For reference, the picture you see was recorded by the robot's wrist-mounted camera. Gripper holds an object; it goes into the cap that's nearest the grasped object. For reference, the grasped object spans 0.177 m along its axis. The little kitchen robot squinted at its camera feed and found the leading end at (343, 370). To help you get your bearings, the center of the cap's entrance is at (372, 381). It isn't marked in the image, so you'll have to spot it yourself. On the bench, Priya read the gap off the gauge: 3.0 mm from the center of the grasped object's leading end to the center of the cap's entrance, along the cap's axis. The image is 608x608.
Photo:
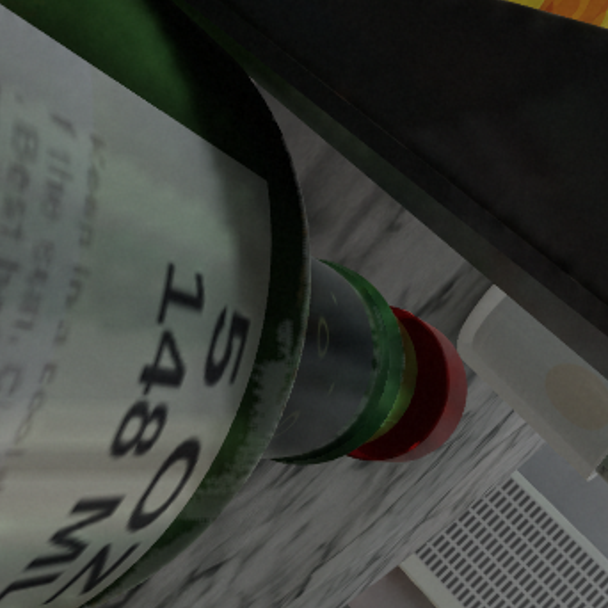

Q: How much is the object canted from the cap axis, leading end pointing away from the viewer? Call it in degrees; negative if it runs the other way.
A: +1

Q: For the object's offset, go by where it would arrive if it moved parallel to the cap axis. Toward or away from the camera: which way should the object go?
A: Toward the camera

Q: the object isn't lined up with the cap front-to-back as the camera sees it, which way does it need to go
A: forward, toward the camera

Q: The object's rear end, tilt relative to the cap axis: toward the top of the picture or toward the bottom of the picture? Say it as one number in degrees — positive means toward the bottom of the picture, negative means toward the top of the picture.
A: +1

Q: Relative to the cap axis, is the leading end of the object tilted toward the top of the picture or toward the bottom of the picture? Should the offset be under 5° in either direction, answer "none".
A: none

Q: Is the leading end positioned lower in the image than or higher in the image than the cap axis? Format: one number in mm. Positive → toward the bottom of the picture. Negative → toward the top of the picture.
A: 0

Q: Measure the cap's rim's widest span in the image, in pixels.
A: 152 px

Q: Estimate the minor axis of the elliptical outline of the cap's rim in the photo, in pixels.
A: 143 px

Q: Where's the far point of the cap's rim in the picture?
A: (305, 360)

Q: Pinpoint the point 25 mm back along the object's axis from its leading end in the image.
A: (282, 355)

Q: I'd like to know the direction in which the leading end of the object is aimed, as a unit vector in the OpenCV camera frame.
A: [0.32, 0.17, 0.93]

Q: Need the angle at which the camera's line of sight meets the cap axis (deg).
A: 17°

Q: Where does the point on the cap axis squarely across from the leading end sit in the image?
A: (366, 379)

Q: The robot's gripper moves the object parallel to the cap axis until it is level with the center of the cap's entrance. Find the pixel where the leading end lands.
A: (349, 372)

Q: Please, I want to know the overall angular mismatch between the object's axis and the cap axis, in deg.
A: 2°
